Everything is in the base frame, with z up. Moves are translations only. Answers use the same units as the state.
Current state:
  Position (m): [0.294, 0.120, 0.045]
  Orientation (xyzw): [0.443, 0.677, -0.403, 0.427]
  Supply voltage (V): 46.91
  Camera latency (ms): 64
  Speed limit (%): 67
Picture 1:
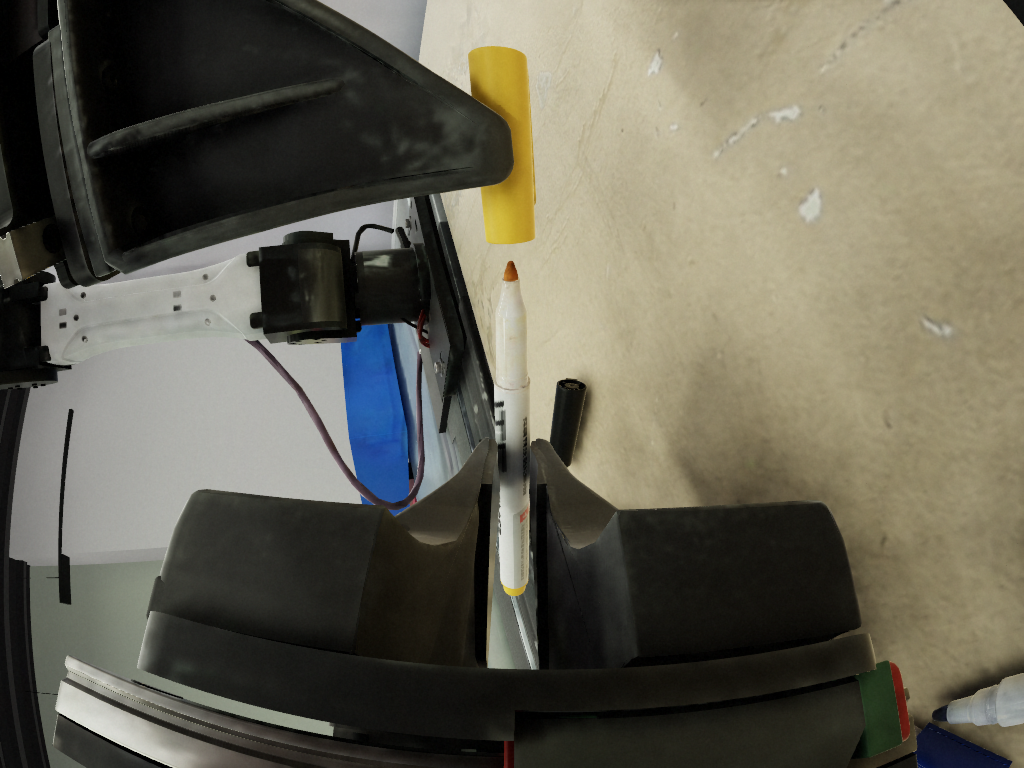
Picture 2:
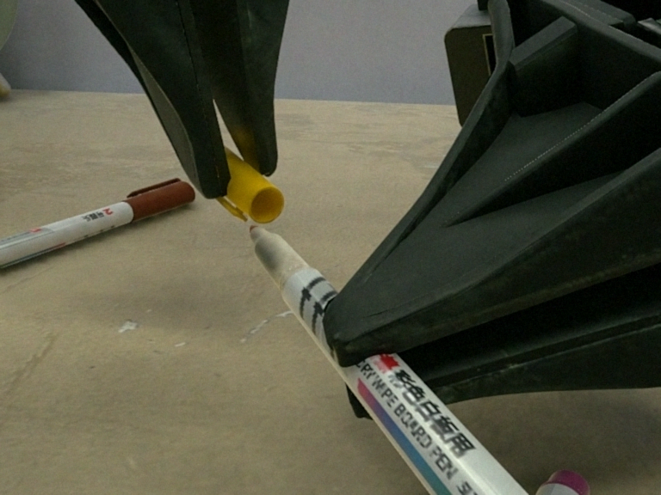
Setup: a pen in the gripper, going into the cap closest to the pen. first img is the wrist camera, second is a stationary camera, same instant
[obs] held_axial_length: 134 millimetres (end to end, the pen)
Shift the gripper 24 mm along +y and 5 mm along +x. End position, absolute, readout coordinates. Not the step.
[0.299, 0.144, 0.045]
